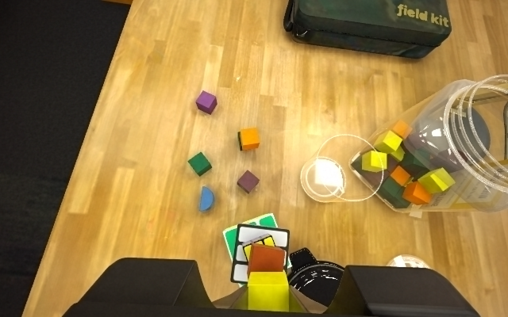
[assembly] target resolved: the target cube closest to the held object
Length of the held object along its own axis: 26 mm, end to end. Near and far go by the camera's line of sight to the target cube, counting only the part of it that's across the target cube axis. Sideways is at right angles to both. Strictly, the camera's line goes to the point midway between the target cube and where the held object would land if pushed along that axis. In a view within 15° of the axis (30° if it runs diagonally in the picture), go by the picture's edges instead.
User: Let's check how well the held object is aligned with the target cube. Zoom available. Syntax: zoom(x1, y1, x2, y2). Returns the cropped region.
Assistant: zoom(220, 207, 330, 317)
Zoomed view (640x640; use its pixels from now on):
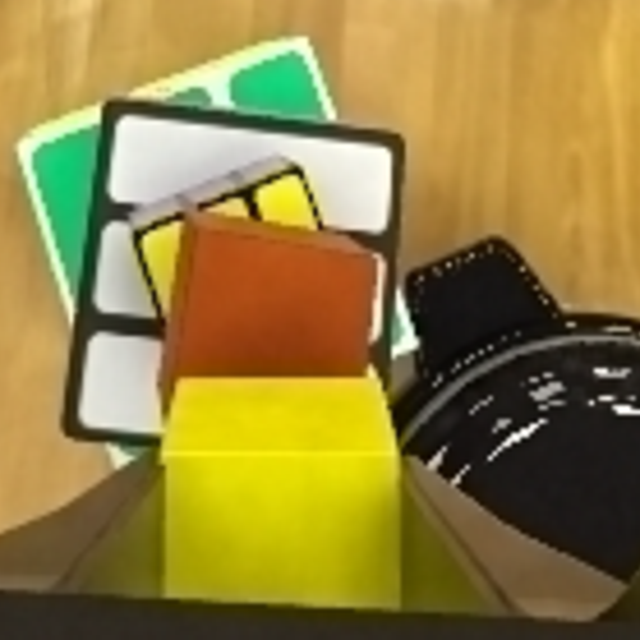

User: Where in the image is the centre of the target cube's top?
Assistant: [275, 344]

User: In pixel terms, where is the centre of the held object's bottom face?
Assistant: [281, 488]

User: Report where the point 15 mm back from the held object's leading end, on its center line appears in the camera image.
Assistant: [281, 542]

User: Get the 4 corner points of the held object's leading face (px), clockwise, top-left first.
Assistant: [176, 376], [380, 376], [391, 605], [180, 603]

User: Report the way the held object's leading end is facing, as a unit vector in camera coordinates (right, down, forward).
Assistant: [0.06, 0.19, 0.98]

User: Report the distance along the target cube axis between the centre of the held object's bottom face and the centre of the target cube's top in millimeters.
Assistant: Unclear when looking along the axis: roughly 0 to 20 mm. A side view would help.

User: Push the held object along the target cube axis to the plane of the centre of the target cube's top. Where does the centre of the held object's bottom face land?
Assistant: [273, 469]

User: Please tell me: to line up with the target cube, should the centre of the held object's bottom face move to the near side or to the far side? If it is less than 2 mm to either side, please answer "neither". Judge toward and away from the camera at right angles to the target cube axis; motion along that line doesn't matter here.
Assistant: near side

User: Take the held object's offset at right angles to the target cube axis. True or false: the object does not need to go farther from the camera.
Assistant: True

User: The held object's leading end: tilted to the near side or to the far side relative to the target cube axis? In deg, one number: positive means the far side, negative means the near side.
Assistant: 0.0

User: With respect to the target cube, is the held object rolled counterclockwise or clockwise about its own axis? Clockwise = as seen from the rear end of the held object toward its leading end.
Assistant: counterclockwise

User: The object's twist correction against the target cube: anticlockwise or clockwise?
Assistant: The twist correction is clockwise.

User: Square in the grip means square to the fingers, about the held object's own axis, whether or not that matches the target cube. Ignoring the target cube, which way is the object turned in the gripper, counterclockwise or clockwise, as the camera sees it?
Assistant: It's turned counterclockwise in the gripper.

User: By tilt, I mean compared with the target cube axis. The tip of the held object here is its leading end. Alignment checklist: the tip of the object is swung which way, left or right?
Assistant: right

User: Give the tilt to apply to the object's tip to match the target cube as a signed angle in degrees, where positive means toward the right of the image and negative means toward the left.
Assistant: -8.9°

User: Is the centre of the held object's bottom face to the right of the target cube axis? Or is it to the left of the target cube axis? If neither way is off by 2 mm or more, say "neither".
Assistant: left

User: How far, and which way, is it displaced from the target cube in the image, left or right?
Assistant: 7.4 mm left

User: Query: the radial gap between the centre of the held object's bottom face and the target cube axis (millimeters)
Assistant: 14.7
